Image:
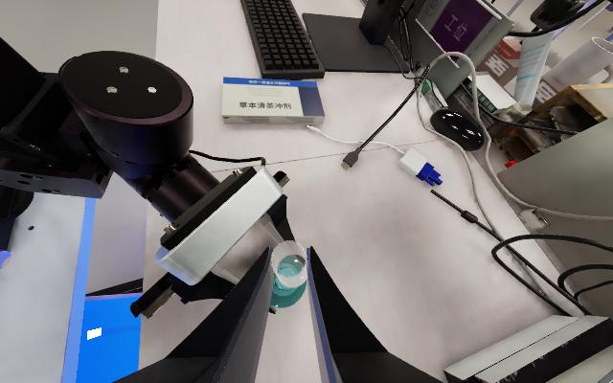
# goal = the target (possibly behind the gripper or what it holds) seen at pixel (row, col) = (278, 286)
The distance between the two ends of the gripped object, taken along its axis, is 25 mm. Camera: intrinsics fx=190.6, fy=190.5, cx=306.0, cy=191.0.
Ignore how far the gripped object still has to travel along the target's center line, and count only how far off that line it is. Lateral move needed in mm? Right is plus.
-2.0 mm
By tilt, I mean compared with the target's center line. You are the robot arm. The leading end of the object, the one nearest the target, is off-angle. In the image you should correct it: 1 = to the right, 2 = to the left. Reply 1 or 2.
2
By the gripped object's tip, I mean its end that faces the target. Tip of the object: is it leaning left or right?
Right.
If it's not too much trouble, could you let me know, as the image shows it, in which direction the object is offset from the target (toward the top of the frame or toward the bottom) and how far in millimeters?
Toward the top of the frame, 4.4 mm
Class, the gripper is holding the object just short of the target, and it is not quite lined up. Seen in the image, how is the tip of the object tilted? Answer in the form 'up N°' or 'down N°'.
down 10°
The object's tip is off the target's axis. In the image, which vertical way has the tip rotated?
Down
